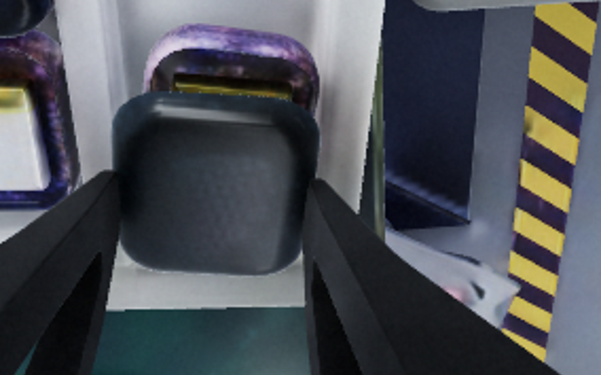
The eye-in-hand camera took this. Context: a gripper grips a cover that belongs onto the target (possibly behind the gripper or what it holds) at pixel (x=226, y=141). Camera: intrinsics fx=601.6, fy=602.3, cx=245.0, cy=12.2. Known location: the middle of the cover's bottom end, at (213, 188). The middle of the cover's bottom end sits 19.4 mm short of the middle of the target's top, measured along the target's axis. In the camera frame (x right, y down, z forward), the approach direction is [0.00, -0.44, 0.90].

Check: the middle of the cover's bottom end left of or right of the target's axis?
Left
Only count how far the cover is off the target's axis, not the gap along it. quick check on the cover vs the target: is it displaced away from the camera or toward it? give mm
toward the camera, 3.8 mm
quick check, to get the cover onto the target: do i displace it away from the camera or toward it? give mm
away from the camera, 3.8 mm
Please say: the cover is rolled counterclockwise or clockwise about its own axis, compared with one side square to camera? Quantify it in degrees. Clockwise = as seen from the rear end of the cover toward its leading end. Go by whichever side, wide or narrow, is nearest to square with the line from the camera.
Counterclockwise, 1.2°
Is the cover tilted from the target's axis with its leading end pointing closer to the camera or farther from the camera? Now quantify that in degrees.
Closer, 3.6°
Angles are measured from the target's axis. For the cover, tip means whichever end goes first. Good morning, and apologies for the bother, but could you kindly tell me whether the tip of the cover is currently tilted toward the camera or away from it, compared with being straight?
Toward
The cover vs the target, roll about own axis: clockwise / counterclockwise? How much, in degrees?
Counterclockwise, 2.6°
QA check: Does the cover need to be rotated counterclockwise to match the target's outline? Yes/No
No
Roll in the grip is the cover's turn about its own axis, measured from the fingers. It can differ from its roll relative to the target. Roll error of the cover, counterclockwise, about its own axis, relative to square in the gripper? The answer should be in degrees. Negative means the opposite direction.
-0.7
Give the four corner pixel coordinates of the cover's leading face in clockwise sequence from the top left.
(107, 86), (327, 98), (300, 271), (119, 262)
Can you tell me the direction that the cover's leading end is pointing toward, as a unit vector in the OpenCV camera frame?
[0.01, -0.50, 0.87]
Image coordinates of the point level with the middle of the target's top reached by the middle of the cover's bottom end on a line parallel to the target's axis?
(217, 127)
